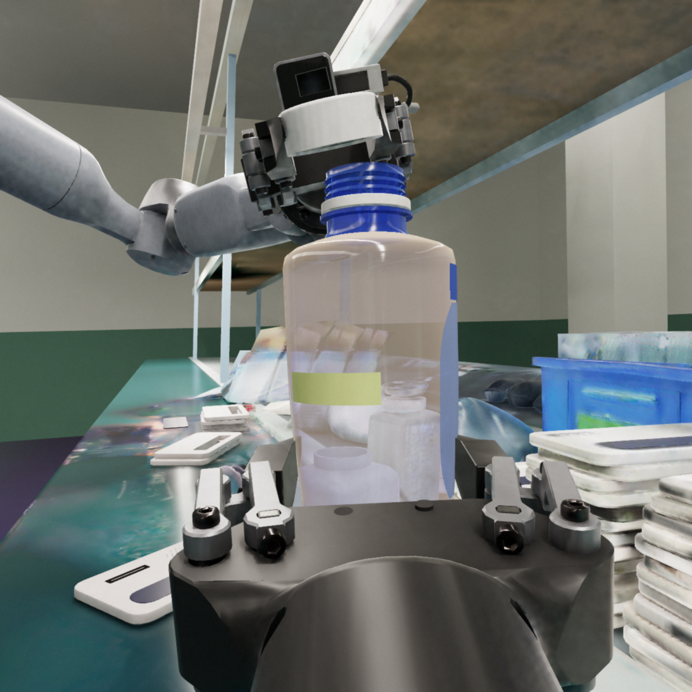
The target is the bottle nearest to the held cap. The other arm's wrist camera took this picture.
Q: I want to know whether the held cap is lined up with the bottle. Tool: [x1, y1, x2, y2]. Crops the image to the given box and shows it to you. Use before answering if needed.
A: [260, 30, 480, 250]
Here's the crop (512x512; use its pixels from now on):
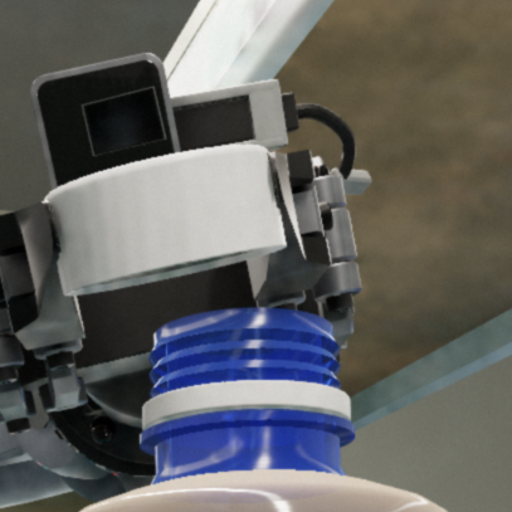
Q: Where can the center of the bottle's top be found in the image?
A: (243, 333)
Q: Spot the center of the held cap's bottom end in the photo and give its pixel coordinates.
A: (174, 271)
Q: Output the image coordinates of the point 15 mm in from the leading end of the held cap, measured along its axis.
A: (155, 173)
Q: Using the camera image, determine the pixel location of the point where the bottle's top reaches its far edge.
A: (242, 357)
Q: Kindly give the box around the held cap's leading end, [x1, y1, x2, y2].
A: [64, 246, 286, 296]
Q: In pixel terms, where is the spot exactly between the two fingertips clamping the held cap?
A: (163, 198)
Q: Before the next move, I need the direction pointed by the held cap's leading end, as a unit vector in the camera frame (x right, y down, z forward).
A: [0.20, 0.94, 0.29]
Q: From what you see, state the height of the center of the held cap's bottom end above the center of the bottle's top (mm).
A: 8.5 mm
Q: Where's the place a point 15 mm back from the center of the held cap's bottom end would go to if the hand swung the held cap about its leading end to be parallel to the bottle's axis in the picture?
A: (172, 178)
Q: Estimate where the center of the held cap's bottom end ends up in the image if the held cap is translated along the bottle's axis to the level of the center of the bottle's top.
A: (176, 324)
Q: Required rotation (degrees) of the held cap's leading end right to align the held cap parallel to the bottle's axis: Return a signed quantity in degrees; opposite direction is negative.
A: -10
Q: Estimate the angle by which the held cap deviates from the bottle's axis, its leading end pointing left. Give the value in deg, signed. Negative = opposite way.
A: -10
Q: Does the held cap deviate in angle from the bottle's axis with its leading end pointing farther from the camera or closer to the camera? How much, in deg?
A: farther, 16 degrees
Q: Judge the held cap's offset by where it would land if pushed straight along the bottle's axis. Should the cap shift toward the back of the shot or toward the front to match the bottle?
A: Toward the back
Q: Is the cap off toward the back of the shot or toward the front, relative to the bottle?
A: Toward the front
